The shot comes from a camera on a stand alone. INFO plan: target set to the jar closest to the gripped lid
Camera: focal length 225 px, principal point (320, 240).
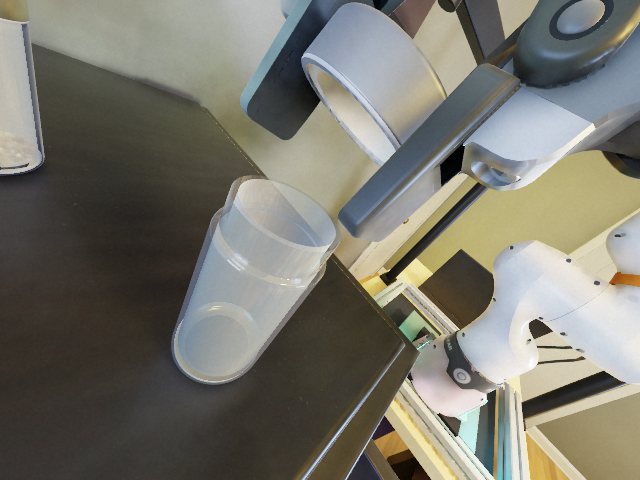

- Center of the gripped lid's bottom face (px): (356, 127)
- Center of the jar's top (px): (277, 236)
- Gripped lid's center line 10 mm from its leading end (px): (382, 99)
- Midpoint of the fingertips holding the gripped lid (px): (302, 177)
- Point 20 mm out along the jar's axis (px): (302, 190)
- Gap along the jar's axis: 43 mm
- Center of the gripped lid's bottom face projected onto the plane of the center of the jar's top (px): (292, 234)
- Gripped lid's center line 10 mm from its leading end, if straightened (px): (377, 92)
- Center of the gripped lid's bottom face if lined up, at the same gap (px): (341, 119)
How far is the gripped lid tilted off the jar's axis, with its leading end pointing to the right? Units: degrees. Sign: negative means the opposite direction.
-14
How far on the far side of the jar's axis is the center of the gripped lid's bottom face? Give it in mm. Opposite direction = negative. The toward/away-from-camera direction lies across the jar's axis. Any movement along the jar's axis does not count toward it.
+6
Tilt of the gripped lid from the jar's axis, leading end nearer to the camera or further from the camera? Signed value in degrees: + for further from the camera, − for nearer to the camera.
-13
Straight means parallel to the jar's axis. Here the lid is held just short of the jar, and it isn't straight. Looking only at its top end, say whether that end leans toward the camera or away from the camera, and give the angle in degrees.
Away from the camera, 13°
